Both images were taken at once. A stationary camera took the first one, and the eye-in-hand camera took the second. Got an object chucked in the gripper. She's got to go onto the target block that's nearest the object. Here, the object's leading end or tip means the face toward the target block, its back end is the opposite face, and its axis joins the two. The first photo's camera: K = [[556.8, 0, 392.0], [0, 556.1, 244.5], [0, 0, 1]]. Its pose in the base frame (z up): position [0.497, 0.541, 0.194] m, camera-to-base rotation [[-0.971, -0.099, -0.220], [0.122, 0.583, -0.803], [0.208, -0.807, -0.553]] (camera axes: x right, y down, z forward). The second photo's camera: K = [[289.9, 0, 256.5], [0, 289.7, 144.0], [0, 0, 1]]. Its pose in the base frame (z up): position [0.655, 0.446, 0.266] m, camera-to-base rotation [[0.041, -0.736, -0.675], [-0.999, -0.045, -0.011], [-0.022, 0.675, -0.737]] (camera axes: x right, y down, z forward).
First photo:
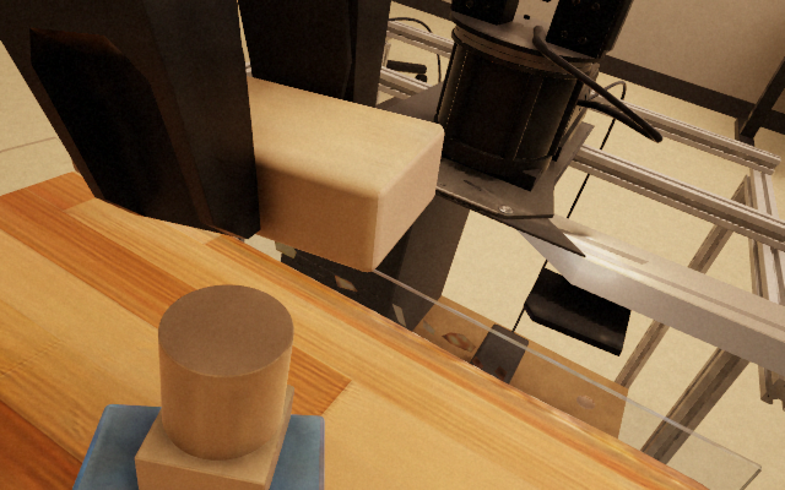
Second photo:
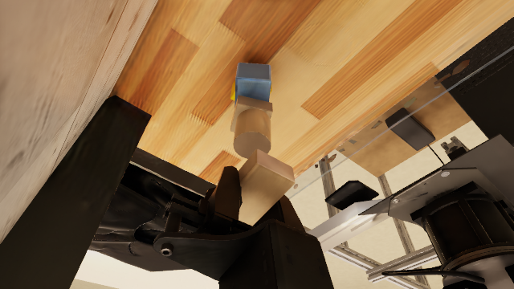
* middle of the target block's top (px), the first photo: (228, 325)
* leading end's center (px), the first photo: (257, 187)
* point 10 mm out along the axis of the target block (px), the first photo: (230, 291)
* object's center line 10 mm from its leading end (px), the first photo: (255, 138)
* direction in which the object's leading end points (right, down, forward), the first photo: [-0.09, 0.82, 0.56]
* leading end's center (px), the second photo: (249, 186)
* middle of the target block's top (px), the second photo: (252, 146)
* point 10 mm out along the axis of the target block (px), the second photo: (251, 155)
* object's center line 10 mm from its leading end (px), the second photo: (249, 197)
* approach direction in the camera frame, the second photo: [0.02, -0.68, 0.74]
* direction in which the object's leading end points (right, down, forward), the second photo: [0.00, -0.58, 0.81]
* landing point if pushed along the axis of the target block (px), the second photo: (251, 149)
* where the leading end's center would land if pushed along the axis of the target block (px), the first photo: (245, 327)

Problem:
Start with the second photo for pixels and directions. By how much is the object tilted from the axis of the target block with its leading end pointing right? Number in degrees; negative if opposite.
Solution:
-1

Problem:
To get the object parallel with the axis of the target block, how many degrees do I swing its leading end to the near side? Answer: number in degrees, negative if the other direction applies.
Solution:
7

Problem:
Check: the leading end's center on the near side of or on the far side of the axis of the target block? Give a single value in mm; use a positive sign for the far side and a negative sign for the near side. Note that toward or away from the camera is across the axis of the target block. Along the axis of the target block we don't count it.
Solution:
4

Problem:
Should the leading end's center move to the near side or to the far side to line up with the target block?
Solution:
near side

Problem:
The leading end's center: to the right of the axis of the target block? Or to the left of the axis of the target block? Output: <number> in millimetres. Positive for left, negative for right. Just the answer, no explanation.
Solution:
0

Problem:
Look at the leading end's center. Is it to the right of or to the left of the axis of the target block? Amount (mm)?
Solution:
0 mm

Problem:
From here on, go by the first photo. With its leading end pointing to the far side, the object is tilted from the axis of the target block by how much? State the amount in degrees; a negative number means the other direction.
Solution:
-1

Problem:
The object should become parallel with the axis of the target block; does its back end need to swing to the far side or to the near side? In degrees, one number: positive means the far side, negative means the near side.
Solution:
-1
